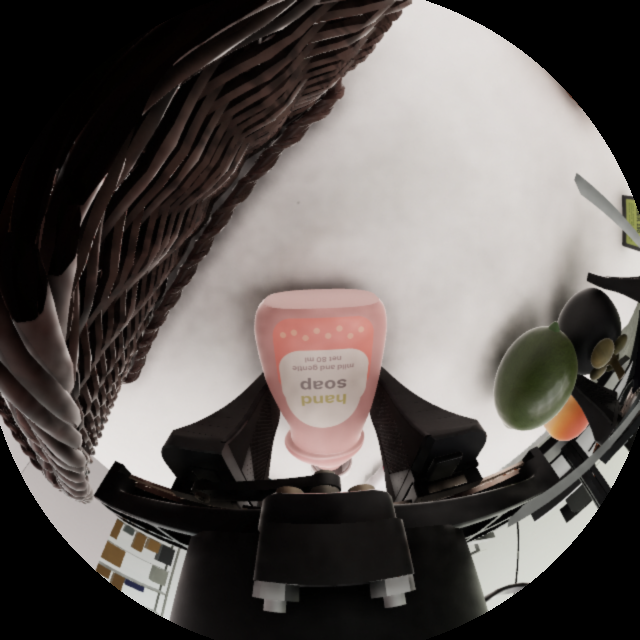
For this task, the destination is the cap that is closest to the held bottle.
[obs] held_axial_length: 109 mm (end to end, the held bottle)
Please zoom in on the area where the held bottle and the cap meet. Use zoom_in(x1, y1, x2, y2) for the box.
zoom_in(250, 320, 400, 470)
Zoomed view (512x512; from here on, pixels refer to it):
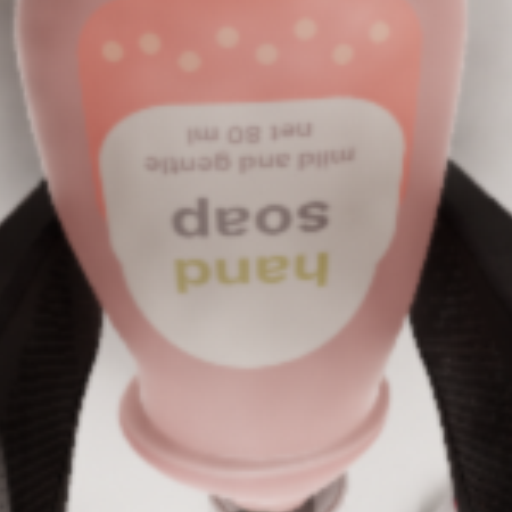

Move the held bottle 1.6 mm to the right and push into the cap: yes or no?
Yes. It's already straight, so go ahead.
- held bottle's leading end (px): (269, 474)
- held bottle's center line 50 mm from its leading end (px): (270, 298)
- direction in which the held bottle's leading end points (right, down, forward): [0.02, 0.92, 0.38]
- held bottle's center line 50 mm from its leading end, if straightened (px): (270, 295)
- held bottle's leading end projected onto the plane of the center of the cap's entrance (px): (268, 483)
